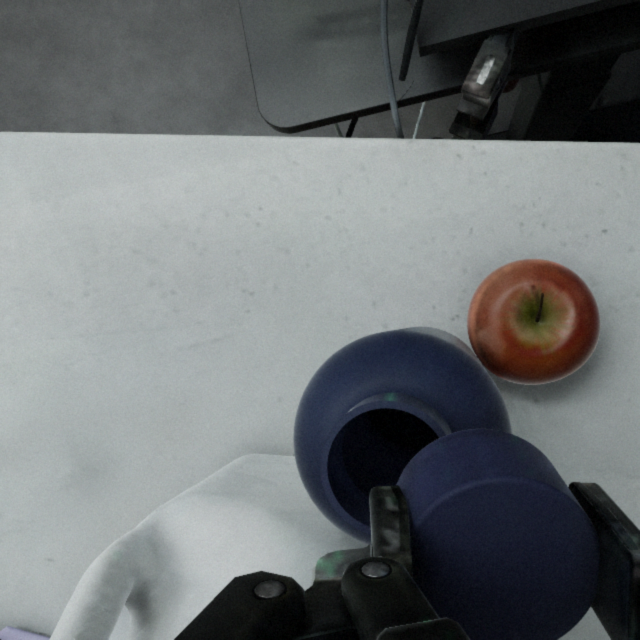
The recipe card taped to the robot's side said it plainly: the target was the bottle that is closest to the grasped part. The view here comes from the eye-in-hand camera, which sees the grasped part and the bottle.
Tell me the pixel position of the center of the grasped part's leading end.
[477, 507]

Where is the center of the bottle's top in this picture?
[387, 469]

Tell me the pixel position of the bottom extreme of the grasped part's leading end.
[473, 583]

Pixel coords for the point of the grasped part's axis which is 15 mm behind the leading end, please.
[489, 539]

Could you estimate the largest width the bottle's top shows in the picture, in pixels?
140

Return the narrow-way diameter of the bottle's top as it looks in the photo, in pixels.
133

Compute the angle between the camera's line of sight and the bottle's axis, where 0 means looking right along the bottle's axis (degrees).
13

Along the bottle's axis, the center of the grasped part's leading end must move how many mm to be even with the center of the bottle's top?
Can't tell exactly when looking along the axis: probably 0 to 13 mm. A side view would help.

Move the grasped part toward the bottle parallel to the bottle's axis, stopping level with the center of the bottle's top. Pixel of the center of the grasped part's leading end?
[476, 499]

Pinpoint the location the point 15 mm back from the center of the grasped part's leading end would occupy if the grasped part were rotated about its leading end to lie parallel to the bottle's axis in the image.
[479, 525]

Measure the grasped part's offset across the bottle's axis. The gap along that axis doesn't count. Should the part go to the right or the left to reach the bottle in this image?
The left

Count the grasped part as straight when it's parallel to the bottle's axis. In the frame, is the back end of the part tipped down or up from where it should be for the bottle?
down

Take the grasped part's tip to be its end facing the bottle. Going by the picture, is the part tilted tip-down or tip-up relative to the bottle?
tip-up

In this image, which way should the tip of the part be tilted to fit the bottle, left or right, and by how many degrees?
Right, 8 degrees

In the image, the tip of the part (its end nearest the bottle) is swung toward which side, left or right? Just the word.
left

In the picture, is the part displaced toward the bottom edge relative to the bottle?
Yes

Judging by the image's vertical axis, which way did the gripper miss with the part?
Down
